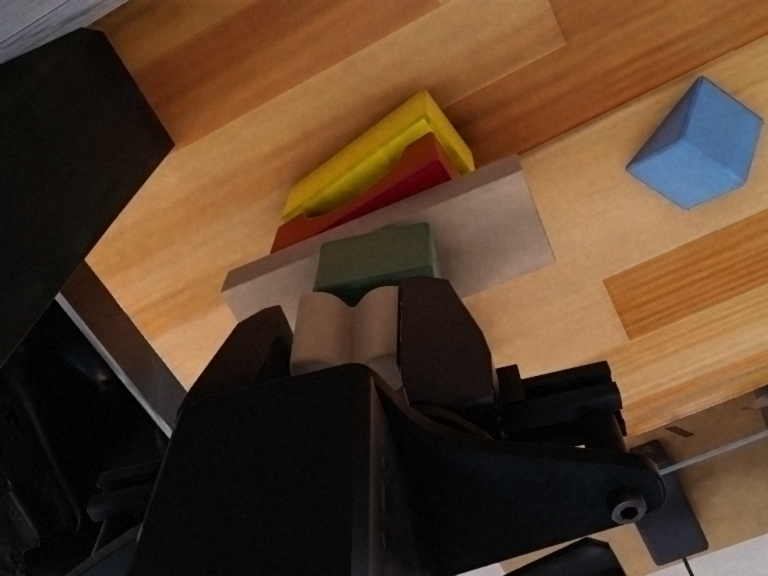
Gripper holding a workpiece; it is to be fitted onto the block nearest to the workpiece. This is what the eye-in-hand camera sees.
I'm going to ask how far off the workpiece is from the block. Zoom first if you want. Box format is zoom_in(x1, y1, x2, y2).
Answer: zoom_in(210, 140, 540, 470)
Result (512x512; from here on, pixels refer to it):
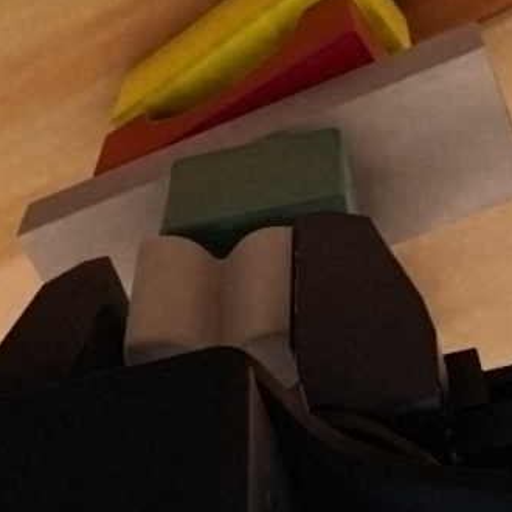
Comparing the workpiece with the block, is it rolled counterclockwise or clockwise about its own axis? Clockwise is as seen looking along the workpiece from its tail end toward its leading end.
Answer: Clockwise
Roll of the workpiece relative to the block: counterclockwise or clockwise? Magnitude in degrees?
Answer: Clockwise, 8°
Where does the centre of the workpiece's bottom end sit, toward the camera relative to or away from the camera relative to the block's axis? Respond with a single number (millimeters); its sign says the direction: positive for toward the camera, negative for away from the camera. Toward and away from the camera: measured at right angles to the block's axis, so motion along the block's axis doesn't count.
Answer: 2.9
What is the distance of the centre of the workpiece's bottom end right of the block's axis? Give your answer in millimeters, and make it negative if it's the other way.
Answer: -6.5
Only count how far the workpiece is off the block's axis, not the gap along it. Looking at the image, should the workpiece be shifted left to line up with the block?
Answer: No
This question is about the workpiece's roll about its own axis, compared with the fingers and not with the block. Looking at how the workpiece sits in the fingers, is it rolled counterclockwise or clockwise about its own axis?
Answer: Clockwise
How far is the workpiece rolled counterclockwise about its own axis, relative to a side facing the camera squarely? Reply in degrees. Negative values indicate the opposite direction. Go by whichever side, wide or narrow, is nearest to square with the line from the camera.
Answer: 6
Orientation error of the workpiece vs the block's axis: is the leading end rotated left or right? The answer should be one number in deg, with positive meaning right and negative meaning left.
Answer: -1
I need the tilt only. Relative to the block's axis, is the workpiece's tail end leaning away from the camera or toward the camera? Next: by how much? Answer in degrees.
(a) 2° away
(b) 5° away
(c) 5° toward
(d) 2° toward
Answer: b
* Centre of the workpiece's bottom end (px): (226,295)
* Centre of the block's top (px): (268,297)
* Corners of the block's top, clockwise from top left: (156,234), (342,198), (375,357), (201,387)
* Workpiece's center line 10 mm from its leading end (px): (225,336)
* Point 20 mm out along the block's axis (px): (267,370)
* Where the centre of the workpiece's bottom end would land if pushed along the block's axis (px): (227,279)
